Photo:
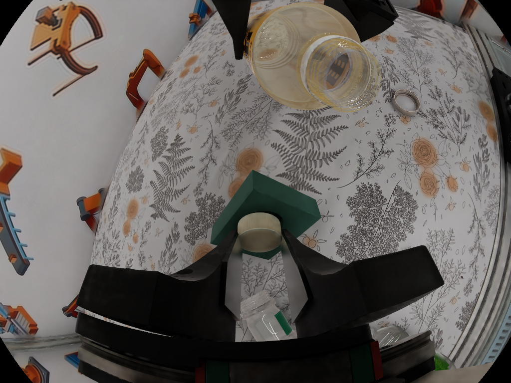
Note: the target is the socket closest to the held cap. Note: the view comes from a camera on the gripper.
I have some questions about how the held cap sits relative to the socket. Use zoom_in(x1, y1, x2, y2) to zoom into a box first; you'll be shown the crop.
zoom_in(210, 170, 310, 270)
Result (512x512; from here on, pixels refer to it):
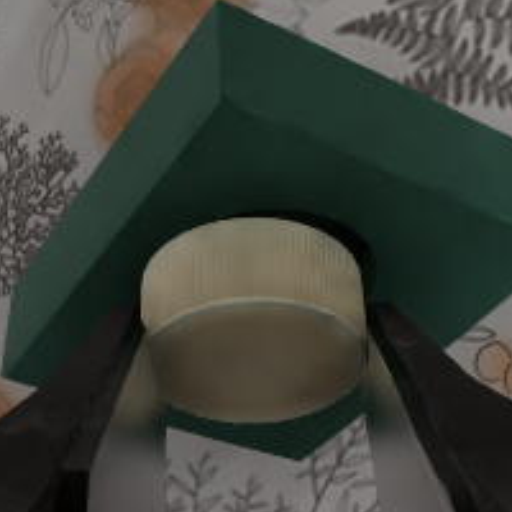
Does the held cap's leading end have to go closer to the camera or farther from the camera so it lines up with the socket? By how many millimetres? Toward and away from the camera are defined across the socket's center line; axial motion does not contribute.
4.3 mm farther
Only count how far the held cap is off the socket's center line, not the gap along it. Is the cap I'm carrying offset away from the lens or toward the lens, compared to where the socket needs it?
It's offset toward the lens.
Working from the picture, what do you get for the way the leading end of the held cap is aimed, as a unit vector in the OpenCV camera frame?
[-0.01, -0.68, 0.73]
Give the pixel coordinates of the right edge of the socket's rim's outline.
(376, 274)
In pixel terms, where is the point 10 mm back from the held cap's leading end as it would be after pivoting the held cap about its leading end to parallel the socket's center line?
(254, 347)
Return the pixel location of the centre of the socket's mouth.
(270, 280)
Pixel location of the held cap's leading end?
(251, 288)
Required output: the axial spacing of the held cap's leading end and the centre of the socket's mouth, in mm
4.6
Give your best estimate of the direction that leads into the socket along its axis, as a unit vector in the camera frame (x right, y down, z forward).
[-0.03, -0.67, 0.74]
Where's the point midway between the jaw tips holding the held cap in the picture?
(252, 293)
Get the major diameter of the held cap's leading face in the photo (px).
218
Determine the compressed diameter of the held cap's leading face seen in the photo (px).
132
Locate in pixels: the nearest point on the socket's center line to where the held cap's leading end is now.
(271, 306)
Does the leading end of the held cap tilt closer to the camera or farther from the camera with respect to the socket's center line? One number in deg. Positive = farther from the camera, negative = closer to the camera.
0
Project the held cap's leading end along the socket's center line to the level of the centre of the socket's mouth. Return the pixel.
(250, 263)
